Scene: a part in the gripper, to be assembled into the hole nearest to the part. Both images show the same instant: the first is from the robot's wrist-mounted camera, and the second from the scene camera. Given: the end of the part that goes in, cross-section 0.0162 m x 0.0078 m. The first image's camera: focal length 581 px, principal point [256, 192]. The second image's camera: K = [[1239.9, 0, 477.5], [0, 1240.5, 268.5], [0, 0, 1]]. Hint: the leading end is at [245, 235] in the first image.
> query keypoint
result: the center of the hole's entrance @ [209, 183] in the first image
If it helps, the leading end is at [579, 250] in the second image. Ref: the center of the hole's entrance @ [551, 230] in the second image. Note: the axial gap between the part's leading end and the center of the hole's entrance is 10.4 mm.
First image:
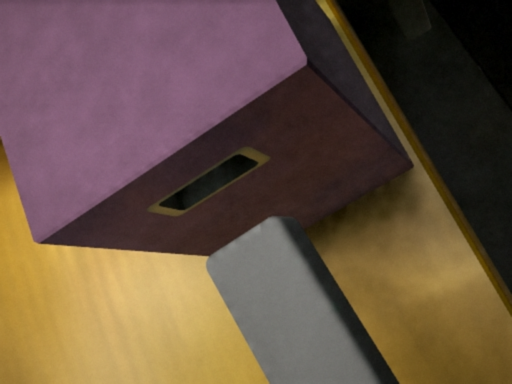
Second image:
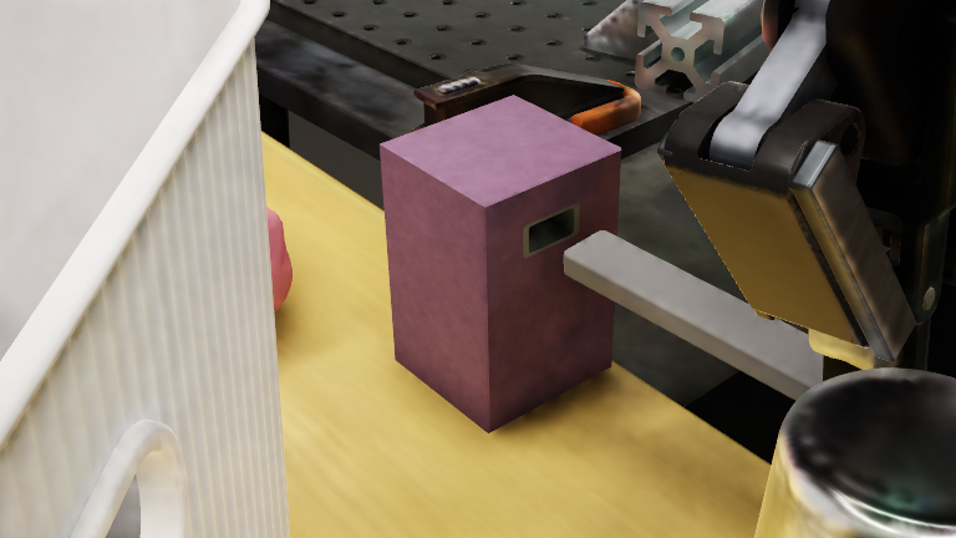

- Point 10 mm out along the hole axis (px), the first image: [231, 235]
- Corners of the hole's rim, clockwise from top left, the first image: [156, 205], [238, 153], [260, 163], [183, 211]
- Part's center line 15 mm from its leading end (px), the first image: [290, 313]
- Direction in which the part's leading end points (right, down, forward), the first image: [-0.49, -0.81, 0.31]
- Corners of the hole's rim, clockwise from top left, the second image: [528, 227], [574, 207], [573, 233], [528, 253]
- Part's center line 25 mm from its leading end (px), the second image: [649, 287]
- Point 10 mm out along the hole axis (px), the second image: [575, 244]
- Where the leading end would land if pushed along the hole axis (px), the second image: [554, 235]
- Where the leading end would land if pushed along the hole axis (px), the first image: [221, 182]

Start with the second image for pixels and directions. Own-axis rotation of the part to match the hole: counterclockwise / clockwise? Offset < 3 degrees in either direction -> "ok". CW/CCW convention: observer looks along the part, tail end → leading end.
Clockwise

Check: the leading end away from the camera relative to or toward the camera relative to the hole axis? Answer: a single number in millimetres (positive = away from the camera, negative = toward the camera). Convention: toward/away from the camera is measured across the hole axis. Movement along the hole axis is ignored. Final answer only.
2.4

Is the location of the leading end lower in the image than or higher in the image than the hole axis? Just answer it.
Lower

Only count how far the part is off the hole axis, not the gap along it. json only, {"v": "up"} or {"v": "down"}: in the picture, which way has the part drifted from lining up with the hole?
{"v": "down"}

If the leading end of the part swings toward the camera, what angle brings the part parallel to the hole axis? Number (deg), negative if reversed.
-5.5

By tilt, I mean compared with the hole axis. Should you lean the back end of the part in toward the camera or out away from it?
toward
